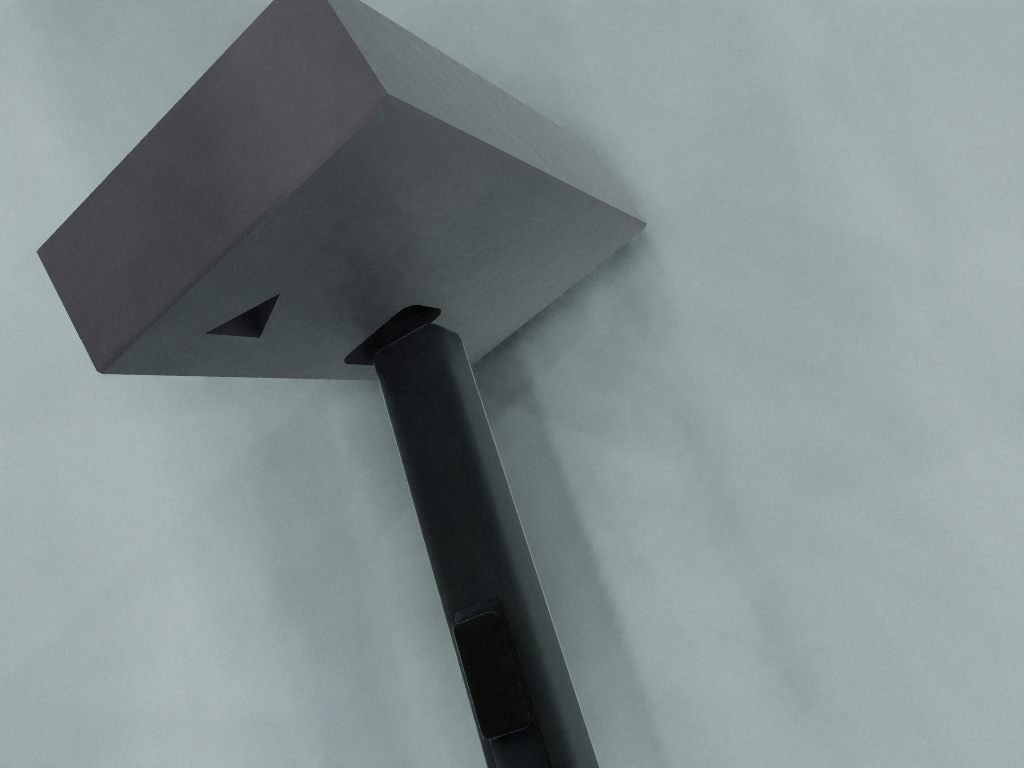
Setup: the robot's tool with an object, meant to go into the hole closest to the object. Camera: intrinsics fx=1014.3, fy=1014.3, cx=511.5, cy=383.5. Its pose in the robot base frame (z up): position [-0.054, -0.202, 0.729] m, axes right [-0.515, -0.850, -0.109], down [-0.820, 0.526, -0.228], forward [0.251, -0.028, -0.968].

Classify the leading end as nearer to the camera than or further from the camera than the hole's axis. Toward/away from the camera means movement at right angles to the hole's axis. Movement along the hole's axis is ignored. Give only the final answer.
Nearer
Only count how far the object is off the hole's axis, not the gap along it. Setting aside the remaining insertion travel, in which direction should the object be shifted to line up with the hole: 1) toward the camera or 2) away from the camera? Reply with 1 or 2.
2
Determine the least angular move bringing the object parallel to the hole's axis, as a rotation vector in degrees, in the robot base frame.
[0, -7, 13]
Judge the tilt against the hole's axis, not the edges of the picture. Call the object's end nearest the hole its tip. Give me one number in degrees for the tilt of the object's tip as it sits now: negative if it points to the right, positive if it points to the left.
-13°
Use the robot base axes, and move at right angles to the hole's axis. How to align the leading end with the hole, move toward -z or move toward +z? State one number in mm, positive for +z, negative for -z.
-3
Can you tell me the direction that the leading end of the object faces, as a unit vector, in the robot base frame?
[0.97, -0.22, -0.12]
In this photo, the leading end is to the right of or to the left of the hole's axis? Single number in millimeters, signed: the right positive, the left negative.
+3
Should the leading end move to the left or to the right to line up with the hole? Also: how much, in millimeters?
3 mm left
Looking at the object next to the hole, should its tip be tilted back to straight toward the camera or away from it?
Its tip should be tilted back toward the camera.
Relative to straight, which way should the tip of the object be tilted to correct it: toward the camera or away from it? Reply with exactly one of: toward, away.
toward
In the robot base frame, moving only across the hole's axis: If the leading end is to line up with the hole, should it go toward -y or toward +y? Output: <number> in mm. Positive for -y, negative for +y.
-3
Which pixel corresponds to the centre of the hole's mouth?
(393, 336)
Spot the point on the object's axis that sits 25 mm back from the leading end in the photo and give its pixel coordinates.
(457, 484)
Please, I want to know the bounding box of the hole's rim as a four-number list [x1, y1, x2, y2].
[337, 303, 447, 365]
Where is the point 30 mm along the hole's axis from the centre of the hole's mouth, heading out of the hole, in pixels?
(486, 491)
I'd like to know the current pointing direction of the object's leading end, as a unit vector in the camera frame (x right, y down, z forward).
[-0.30, -0.88, 0.36]
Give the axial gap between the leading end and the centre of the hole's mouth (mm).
4
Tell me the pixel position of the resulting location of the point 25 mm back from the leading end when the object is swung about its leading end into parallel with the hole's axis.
(494, 472)
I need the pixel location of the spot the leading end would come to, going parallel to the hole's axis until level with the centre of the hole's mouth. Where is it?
(403, 322)
